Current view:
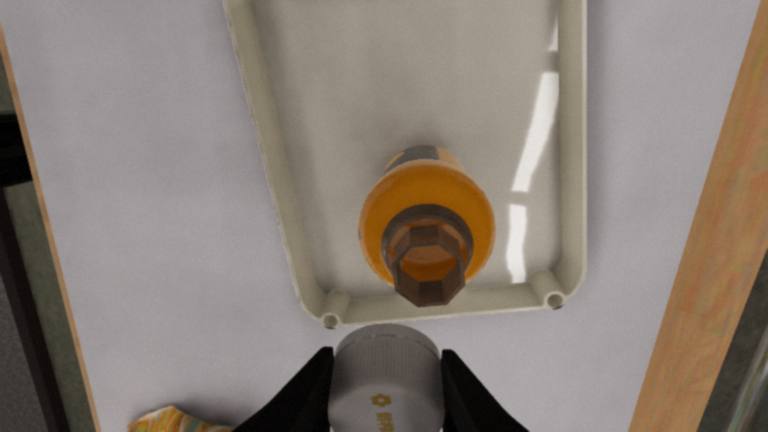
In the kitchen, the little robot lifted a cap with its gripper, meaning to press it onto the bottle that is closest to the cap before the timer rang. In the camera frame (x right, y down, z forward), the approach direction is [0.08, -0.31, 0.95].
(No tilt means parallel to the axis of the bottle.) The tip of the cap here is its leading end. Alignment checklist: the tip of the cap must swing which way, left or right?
right
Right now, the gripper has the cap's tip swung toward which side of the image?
Left
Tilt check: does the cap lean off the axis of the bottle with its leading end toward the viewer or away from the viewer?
Toward
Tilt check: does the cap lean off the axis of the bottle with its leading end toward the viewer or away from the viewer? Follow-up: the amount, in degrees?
12.8 deg toward
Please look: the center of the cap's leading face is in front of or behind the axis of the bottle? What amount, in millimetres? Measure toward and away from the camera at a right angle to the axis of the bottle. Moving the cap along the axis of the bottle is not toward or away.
16.3 mm behind
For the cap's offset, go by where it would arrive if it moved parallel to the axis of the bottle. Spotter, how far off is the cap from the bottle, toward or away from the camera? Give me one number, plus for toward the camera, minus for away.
-16.3 mm
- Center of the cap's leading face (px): x=387, y=360
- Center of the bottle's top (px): x=428, y=275
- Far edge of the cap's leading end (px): x=386, y=393
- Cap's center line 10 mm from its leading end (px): x=386, y=390
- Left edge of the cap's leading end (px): x=334, y=359
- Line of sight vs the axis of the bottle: 27.0 deg
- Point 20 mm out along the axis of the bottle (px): x=430, y=306
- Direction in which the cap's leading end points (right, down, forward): [0.03, -0.52, 0.86]
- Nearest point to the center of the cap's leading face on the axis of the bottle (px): x=430, y=314
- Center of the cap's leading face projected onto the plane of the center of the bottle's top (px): x=392, y=315
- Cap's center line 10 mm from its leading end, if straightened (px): x=384, y=384
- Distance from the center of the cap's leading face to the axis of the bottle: 20.2 mm
